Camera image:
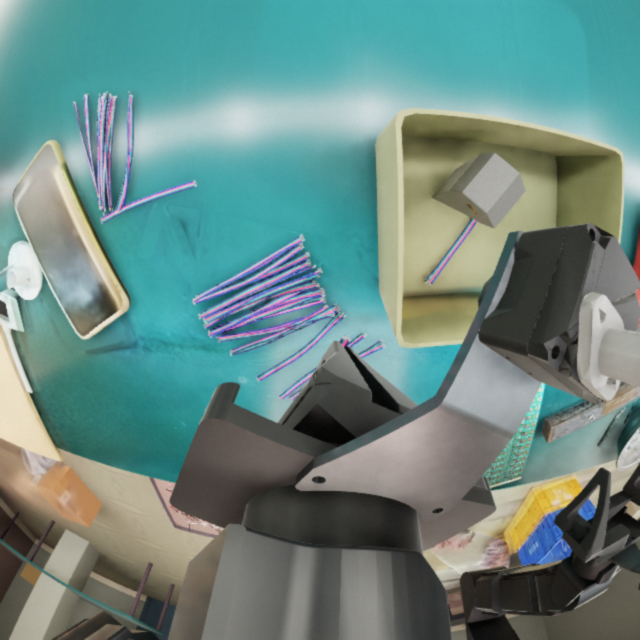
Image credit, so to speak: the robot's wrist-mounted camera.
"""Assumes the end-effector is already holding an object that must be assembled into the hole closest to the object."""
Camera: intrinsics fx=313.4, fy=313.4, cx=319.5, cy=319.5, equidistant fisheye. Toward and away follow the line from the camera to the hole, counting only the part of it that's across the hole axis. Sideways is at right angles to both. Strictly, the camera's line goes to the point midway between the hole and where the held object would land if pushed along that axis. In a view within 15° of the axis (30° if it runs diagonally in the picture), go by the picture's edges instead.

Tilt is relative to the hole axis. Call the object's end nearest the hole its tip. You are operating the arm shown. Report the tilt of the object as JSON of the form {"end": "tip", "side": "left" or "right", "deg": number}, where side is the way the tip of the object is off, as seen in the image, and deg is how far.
{"end": "tip", "side": "left", "deg": 10}
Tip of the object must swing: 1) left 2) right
2
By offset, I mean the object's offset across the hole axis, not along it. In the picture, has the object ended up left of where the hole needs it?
Yes
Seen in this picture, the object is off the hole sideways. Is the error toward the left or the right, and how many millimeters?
Toward the left, 4 mm
